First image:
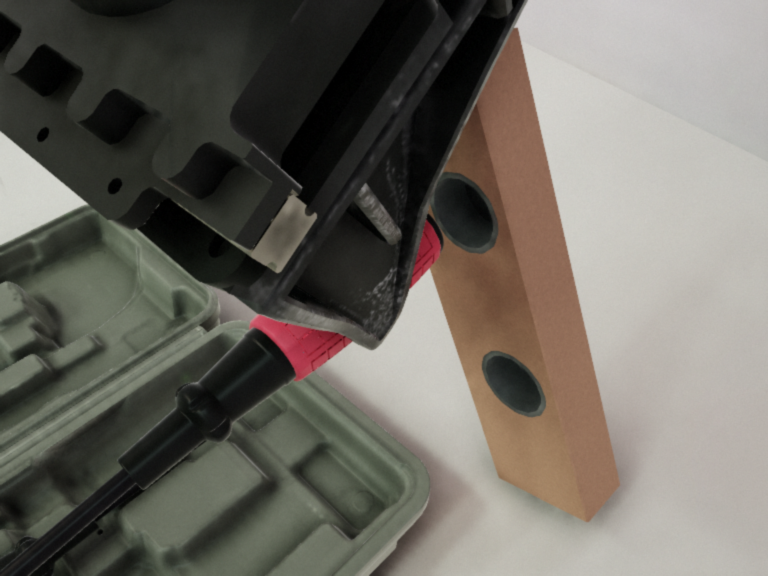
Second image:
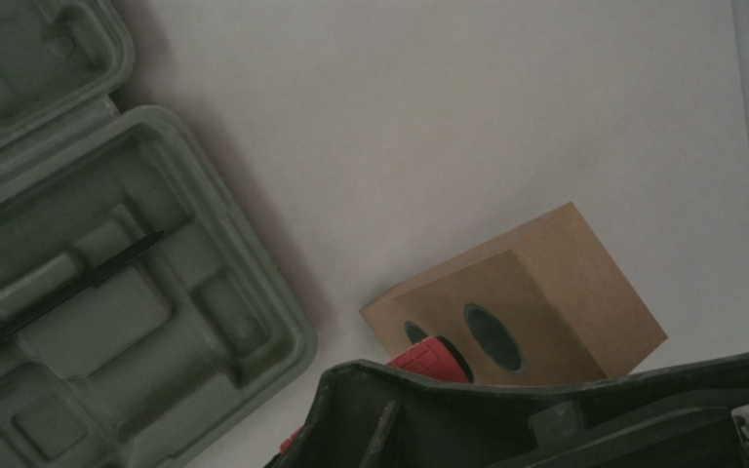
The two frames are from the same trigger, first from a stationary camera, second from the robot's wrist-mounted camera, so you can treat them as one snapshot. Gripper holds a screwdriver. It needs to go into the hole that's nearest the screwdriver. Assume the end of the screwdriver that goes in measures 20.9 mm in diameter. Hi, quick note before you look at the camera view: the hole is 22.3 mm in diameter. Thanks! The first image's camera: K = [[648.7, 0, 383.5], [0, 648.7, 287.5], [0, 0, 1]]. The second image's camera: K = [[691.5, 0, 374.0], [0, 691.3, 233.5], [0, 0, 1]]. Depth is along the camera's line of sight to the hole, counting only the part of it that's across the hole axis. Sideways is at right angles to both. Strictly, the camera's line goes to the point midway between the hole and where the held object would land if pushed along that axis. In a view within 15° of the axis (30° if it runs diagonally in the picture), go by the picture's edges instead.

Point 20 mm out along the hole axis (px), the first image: (413, 246)
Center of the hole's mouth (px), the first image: (462, 213)

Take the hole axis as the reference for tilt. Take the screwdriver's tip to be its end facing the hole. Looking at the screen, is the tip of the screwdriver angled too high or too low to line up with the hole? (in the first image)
Too high
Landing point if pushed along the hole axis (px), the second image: (491, 330)
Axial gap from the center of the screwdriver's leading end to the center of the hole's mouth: 0.012 m
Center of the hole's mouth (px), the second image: (493, 339)
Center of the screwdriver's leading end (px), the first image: (423, 225)
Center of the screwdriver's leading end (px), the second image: (459, 355)
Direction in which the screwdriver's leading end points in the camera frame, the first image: [0.69, -0.60, 0.41]

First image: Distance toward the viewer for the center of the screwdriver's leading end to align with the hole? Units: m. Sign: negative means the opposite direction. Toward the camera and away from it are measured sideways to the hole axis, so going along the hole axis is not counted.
0.002

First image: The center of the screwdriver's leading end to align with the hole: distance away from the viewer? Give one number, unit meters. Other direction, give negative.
-0.002
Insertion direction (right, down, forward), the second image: [0.78, -0.54, 0.32]
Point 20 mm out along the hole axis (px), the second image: (443, 380)

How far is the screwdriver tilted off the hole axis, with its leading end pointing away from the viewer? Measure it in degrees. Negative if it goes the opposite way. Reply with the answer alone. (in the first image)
-4

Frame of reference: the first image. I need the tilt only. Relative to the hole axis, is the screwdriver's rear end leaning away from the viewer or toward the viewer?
Away
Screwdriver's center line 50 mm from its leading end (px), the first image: (290, 338)
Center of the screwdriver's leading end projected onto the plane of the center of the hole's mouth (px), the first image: (453, 206)

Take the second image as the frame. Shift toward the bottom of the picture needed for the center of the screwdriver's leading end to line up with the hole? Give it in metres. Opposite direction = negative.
0.002

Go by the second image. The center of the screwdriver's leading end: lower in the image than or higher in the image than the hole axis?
Higher

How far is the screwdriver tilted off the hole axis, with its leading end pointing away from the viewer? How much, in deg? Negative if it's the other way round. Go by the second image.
-7
